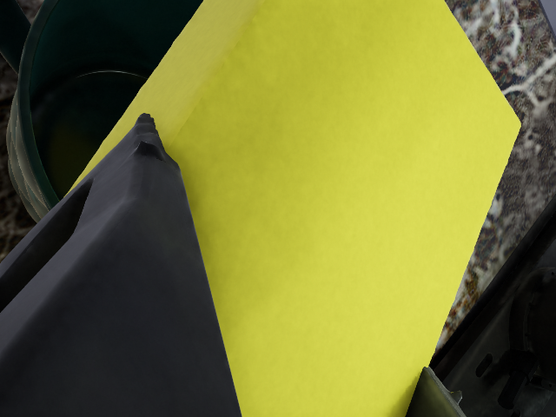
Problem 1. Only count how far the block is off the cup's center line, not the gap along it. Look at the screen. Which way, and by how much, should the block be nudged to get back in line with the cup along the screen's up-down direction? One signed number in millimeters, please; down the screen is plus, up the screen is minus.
-19 mm
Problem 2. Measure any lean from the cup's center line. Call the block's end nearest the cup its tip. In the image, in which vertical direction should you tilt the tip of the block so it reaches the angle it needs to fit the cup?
Down
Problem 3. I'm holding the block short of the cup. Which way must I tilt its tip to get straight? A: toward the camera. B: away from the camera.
B
